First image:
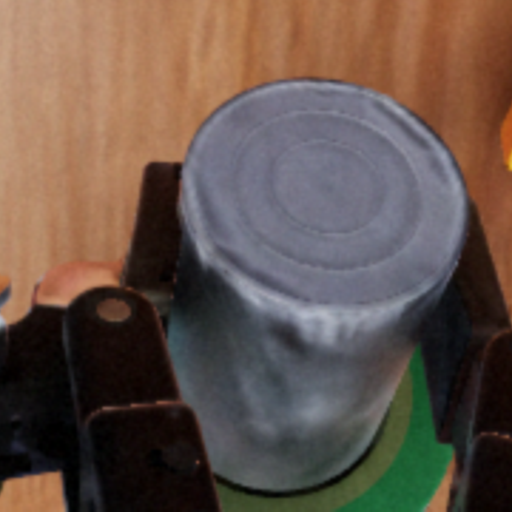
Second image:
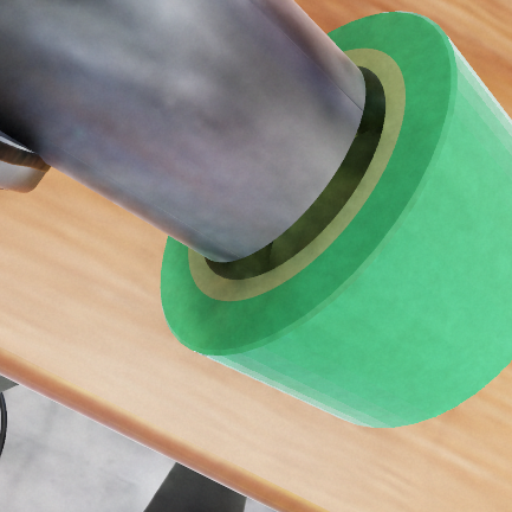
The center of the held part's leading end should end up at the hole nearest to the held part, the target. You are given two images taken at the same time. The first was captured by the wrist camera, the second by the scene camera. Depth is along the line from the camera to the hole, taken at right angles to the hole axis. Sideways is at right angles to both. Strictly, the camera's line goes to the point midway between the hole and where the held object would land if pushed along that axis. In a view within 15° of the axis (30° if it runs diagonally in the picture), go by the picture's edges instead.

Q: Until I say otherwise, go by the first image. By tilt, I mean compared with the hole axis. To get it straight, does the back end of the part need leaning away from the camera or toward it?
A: Toward the camera

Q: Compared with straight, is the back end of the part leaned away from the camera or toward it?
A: Away from the camera

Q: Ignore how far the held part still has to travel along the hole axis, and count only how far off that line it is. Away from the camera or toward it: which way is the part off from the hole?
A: toward

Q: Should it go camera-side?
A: No.
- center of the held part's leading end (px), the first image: [272, 379]
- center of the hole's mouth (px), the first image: [271, 376]
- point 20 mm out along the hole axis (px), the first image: [286, 327]
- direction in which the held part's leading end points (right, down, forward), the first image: [-0.13, 0.64, 0.75]
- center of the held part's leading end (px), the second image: [274, 156]
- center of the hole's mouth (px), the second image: [285, 166]
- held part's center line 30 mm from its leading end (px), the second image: [123, 37]
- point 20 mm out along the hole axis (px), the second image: [199, 97]
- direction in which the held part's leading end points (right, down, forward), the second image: [0.63, 0.48, 0.61]
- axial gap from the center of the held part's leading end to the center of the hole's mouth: 4.4 mm
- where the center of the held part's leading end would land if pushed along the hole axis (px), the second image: [291, 170]
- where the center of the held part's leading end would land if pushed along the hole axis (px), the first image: [269, 389]
